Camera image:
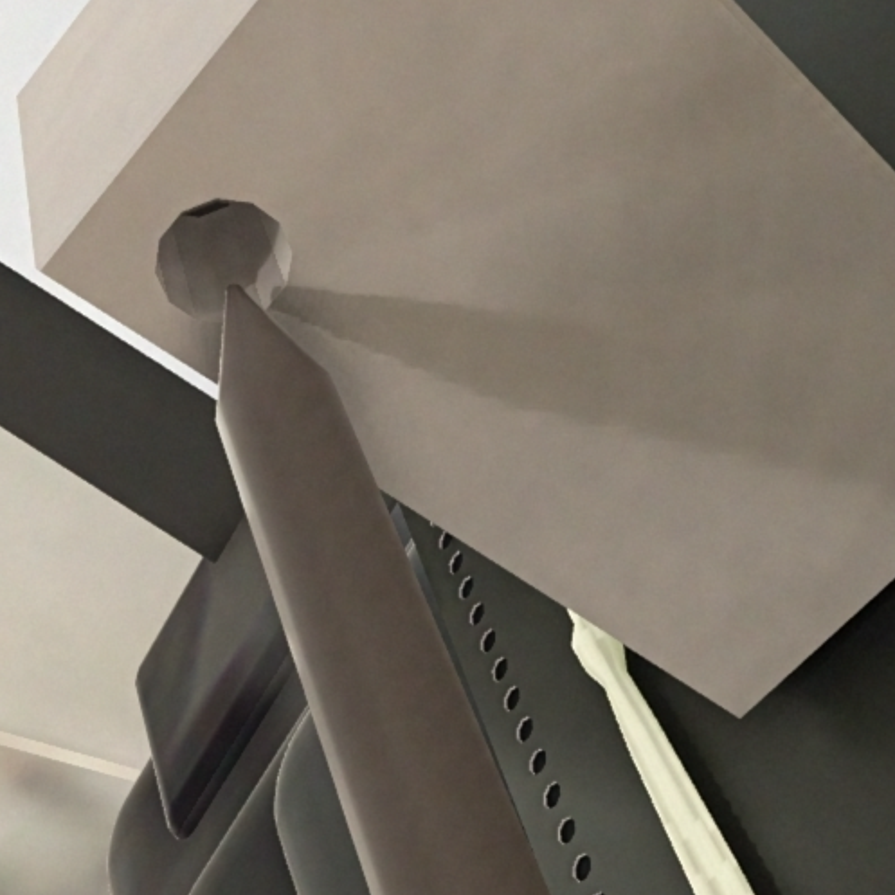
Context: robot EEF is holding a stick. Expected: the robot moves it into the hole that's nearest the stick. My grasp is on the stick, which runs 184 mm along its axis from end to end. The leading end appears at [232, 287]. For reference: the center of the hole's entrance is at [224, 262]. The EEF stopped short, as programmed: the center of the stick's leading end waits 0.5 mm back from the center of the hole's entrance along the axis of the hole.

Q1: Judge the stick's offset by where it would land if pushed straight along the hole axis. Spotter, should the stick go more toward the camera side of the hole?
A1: Yes
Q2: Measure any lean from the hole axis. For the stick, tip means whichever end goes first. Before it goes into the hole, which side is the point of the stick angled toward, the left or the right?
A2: It's angled toward the left.
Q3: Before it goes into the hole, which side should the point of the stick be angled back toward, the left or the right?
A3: It should be angled back toward the right.
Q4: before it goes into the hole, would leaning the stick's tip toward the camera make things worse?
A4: yes
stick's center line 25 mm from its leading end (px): [315, 506]
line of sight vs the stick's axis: 34°
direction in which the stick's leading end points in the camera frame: [-0.31, -0.66, 0.68]
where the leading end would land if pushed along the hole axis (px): [231, 284]
